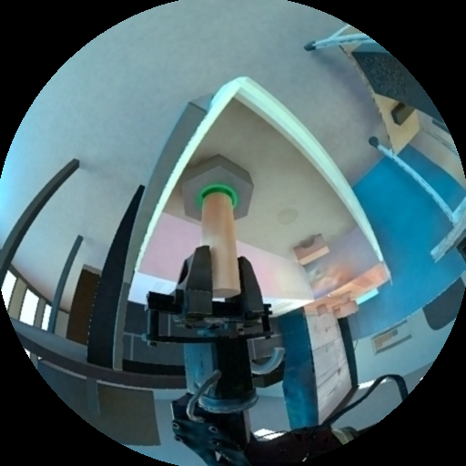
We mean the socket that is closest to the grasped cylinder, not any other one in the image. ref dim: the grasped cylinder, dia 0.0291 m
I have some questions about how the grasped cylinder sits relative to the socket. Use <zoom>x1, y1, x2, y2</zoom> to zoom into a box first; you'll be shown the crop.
<zoom>140, 150, 320, 330</zoom>
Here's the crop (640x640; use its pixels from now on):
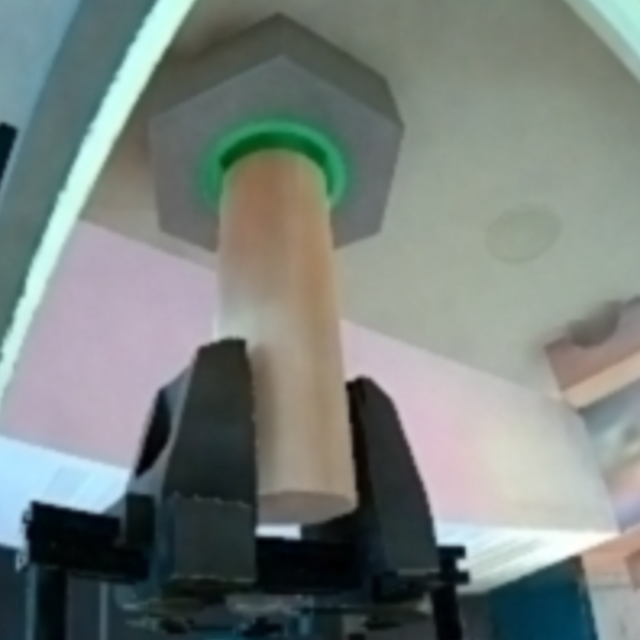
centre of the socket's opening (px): [274, 181]
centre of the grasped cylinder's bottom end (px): [274, 188]
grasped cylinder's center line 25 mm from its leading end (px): [275, 257]
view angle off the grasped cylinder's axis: 45°
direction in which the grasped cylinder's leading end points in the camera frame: [-0.07, -0.82, 0.57]
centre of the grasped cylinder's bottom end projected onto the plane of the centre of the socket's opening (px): [273, 180]

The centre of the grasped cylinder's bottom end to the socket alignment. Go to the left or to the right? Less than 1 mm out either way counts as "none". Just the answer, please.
none

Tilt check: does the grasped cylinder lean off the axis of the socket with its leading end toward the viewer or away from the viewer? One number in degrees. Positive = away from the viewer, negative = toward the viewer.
-6

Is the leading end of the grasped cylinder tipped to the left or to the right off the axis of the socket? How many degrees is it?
1° right
